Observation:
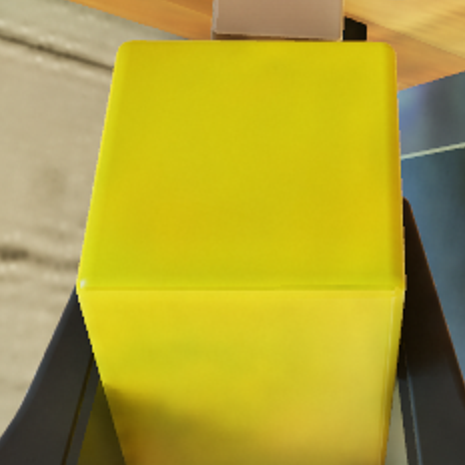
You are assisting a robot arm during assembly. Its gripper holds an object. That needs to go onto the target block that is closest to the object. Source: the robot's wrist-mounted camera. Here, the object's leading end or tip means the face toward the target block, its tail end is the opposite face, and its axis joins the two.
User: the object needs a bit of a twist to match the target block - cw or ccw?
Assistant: cw
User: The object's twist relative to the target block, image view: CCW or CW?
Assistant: CCW
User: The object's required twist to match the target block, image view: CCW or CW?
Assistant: CW
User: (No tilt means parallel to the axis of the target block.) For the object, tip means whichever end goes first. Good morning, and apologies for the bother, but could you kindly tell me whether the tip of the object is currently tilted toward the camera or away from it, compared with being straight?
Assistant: Away
